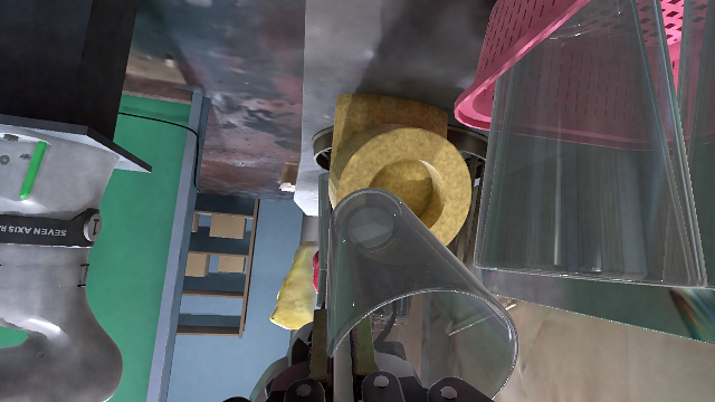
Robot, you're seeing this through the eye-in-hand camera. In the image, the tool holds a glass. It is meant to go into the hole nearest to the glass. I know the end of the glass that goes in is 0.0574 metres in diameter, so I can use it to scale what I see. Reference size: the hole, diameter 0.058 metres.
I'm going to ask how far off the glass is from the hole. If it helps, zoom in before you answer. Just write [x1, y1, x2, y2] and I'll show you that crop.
[230, 70, 540, 380]
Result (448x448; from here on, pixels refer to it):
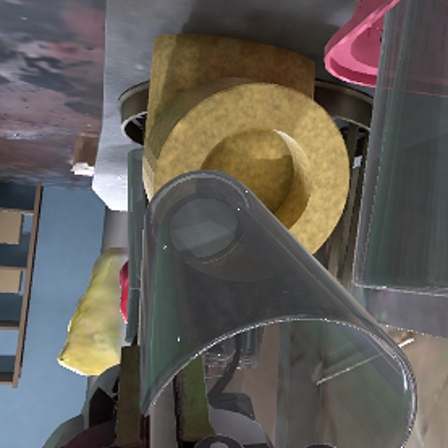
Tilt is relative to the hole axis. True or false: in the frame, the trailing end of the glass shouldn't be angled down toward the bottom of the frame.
True
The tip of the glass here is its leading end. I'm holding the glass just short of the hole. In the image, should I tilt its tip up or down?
Down
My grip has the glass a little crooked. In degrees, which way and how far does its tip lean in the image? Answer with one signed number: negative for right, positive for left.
-3°
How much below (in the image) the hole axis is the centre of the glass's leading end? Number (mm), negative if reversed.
13.7
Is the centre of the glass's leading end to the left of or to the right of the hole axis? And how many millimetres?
left, 27.8 mm
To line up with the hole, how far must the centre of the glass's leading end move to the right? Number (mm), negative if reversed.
27.8
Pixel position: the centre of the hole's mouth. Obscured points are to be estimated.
x=255, y=187
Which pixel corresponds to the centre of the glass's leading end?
x=200, y=222
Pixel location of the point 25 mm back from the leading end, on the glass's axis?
x=210, y=248
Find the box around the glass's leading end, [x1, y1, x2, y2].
[143, 168, 256, 271]
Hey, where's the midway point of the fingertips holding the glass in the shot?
x=162, y=378
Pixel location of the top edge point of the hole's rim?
x=257, y=127
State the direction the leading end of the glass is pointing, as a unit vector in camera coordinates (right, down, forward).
[-0.14, -0.39, 0.91]
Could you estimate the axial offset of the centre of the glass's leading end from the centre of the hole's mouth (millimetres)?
5.6 mm
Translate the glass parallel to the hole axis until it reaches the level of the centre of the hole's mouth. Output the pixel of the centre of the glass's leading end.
x=198, y=218
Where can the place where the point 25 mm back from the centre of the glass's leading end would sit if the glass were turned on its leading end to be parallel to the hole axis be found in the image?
x=213, y=241
